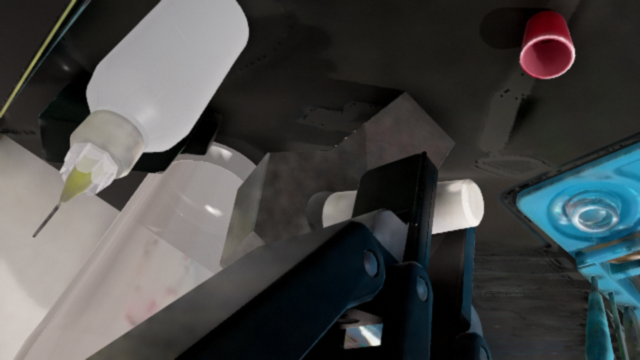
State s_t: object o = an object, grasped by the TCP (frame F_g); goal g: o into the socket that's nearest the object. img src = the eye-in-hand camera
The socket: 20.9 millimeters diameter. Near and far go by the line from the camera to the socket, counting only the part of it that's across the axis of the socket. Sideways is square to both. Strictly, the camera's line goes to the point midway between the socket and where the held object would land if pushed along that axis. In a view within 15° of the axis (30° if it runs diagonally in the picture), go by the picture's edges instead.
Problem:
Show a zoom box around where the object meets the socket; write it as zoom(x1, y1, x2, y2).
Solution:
zoom(260, 0, 540, 280)
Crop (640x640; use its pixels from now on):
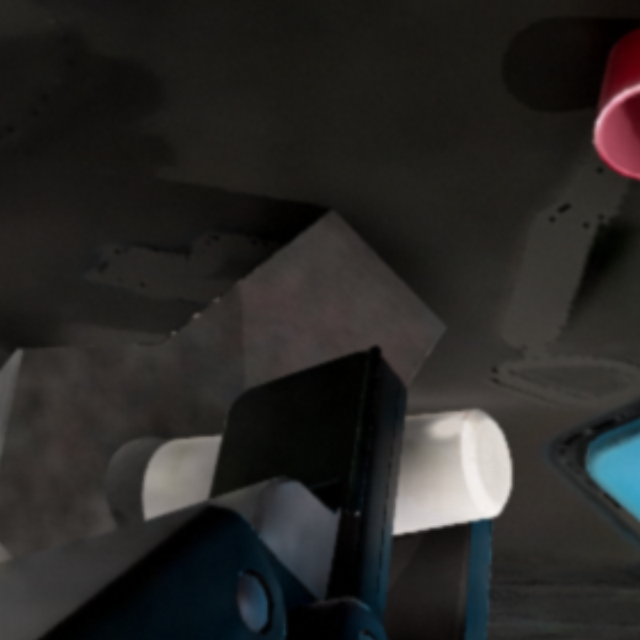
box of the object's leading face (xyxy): [140, 440, 220, 571]
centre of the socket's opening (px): (171, 503)
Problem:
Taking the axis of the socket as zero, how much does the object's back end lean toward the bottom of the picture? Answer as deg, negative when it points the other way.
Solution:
25.0
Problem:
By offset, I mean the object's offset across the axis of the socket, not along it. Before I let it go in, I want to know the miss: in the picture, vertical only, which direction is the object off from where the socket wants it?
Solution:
Down
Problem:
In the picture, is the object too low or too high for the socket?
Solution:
It's too low in the picture.
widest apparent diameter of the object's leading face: 132 px
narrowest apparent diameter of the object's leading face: 79 px
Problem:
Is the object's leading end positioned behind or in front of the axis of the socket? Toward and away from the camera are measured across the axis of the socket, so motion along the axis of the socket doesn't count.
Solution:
in front
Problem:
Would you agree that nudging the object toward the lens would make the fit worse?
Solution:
Yes
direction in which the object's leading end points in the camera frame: [-0.77, 0.16, 0.62]
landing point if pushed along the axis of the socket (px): (166, 519)
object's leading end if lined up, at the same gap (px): (187, 489)
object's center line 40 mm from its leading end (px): (456, 467)
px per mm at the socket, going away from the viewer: 5.3
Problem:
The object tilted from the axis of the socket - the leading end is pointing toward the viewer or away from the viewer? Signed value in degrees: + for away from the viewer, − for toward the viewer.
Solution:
-4.9
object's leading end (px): (182, 505)
